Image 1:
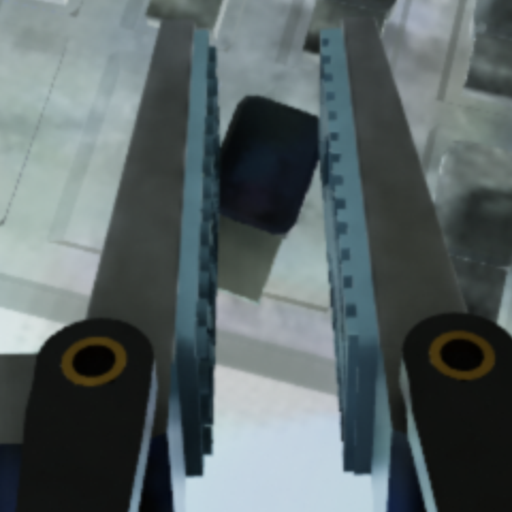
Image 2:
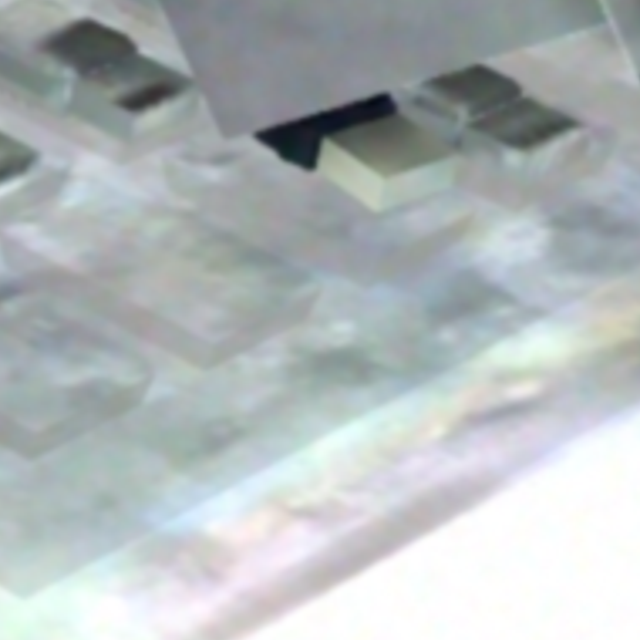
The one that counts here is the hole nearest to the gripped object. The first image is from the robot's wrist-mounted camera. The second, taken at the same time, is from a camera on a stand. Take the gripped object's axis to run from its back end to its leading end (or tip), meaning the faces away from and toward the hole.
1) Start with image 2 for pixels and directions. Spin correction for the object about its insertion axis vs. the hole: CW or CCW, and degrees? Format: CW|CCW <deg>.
CCW 5
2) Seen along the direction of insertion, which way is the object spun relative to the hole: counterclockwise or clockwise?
It's spun clockwise.
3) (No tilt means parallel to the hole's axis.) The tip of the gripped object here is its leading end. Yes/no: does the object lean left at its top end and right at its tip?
no
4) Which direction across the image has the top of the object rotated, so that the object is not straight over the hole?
Right
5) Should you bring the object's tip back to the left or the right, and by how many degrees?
The right, 6°
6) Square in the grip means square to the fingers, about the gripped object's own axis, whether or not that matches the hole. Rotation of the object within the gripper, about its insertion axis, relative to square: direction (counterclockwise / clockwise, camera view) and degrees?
clockwise, 21°
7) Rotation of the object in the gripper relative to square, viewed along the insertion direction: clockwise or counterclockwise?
Clockwise
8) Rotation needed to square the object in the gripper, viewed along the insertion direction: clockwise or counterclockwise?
Counterclockwise
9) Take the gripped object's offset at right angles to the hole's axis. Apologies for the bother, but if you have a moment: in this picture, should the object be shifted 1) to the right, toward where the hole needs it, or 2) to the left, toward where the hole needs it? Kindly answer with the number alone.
2
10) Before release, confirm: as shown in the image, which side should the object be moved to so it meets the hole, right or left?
Left
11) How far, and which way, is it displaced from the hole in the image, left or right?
0.6 mm right
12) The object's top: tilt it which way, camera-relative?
Away from the camera.
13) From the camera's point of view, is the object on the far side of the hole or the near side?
The near side
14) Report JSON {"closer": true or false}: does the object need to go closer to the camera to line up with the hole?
{"closer": false}
